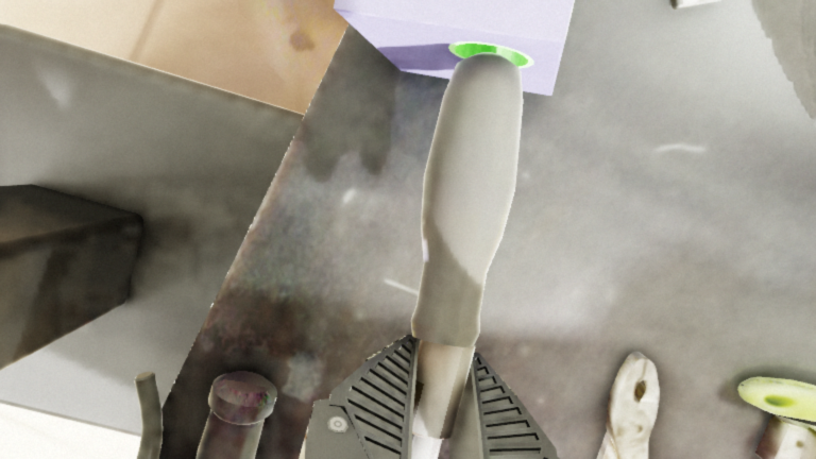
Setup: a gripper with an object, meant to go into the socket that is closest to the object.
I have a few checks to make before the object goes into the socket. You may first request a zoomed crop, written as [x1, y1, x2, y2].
[340, 0, 700, 360]
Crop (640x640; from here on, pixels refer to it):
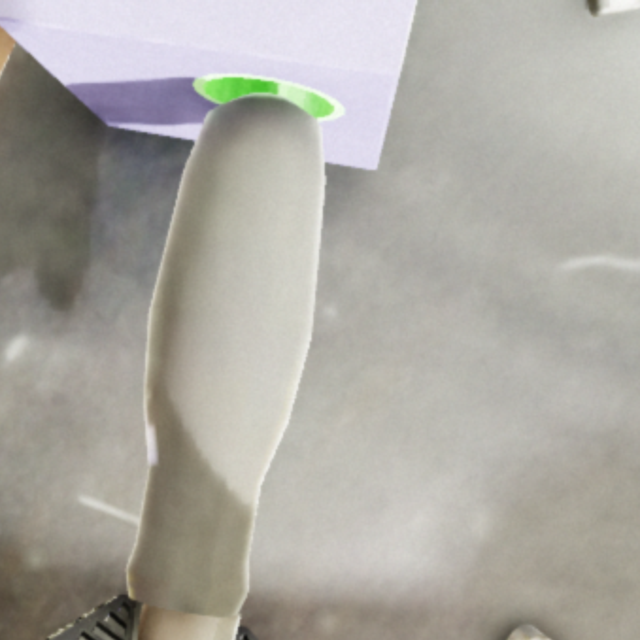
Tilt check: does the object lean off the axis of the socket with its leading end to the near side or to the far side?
far side
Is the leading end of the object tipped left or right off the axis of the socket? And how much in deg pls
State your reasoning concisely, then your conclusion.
Leading end at (268,107)
50 mm back along its center line: (222,334)
If it were straight, that would be at (216,337)
The difference has a component of 4.8 px right
At about 4.69 px/mm, that's 4.8 / 4.69 = 1.0 mm
Its back end leans asin(1.0 / 50) = 1° that way, so its leading end points left
Answer: left, 1°
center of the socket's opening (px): (267,99)
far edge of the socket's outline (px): (264,114)
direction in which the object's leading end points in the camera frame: [0.21, -0.97, 0.10]
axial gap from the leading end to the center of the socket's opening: 2.2 mm
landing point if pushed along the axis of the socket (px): (270,97)
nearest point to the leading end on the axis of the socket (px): (265,109)
